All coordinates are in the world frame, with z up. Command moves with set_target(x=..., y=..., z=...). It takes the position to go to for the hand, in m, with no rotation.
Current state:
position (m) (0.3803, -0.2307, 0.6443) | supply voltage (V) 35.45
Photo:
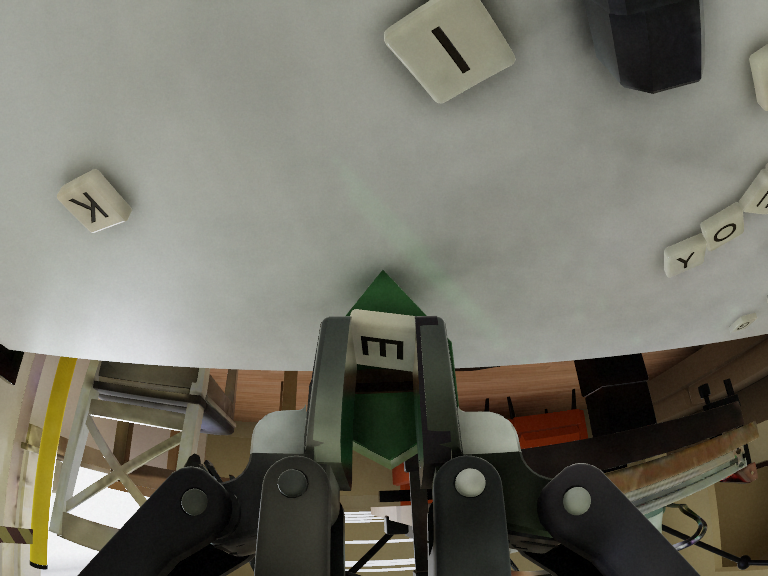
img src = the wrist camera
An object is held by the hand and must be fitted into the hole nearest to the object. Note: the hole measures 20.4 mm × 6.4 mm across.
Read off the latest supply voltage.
35.45 V
